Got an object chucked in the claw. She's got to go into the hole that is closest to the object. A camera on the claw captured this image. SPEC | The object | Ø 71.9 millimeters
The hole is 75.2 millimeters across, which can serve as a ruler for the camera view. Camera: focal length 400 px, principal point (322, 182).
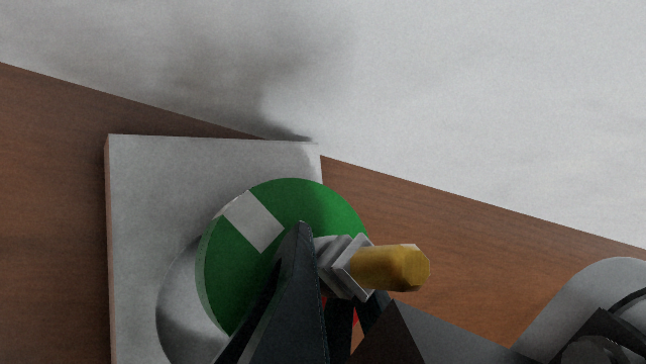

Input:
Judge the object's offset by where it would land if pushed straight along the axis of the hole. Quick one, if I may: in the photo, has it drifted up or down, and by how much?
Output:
Up, 19.2 mm
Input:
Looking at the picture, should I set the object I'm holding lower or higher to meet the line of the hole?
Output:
lower
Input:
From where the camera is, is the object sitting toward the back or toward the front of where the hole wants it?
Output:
back
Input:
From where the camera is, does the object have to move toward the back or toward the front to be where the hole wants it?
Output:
front
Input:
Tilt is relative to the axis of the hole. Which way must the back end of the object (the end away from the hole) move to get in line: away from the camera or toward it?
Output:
Away from the camera
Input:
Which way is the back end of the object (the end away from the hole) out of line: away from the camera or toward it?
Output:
Toward it
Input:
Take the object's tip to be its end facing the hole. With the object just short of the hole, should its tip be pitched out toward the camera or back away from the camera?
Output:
Out toward the camera
